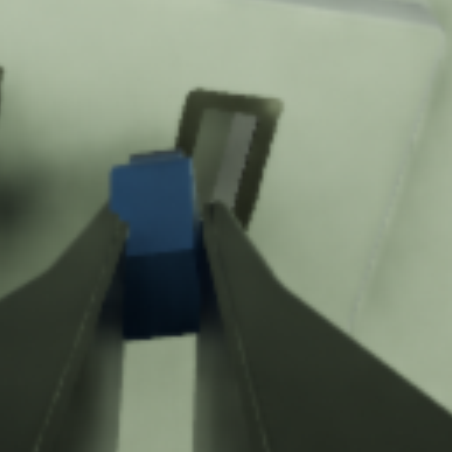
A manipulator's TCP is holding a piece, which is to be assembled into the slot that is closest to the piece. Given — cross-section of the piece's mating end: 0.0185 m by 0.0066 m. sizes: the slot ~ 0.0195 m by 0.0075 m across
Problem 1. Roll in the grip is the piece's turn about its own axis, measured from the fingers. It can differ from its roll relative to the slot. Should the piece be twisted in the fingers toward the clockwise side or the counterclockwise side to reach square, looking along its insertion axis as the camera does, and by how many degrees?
the clockwise side, 11 degrees
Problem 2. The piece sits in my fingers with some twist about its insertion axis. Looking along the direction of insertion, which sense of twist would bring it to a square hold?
Clockwise
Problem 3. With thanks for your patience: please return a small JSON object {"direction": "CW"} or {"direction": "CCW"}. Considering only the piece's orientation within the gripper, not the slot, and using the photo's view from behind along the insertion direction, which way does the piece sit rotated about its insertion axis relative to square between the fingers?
{"direction": "CCW"}
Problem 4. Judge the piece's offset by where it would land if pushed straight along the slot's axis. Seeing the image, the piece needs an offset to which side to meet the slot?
The right
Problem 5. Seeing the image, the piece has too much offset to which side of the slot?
The left
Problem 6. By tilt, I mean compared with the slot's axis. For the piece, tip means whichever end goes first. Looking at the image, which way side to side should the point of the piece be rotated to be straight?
Left
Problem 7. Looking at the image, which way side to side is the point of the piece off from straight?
Right
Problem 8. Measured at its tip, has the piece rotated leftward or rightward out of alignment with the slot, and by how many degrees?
Rightward, 6°
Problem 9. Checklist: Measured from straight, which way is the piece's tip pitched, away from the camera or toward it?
The tip is pitched 15° away from the camera.
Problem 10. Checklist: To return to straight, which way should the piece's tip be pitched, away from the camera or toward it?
The tip should be pitched 15° toward the camera.
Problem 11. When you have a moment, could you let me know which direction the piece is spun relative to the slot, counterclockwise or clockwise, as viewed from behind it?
Counterclockwise
